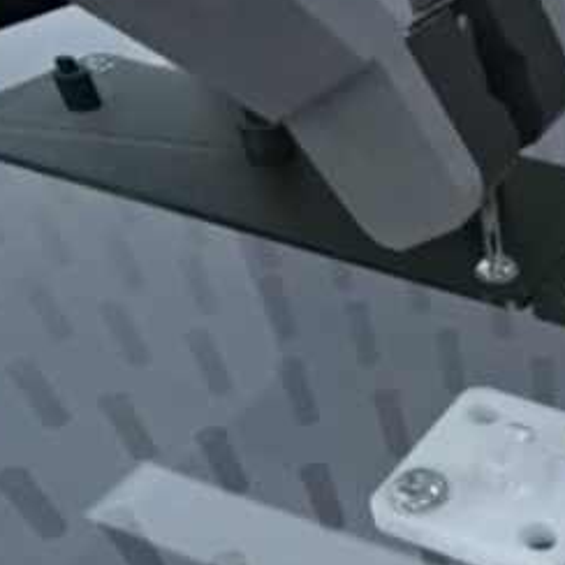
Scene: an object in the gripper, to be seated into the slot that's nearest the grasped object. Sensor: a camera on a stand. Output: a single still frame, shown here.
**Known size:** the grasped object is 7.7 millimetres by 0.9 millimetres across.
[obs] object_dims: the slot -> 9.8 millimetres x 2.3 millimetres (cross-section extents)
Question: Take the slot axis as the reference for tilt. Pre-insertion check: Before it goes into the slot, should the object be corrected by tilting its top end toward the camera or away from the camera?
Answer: Its top end should be tilted 4.8° away from the camera.

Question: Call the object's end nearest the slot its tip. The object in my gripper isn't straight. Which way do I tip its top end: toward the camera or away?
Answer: Away from the camera.

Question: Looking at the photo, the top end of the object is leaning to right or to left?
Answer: left

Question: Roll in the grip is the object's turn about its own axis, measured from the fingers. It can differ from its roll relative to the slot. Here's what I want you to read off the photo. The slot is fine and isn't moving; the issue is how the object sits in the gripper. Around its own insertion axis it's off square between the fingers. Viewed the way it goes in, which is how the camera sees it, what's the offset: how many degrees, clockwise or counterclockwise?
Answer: 20.4 degrees counterclockwise

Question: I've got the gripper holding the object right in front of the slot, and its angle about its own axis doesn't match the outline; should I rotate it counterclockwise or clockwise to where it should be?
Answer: Rotate it 19.9° clockwise.
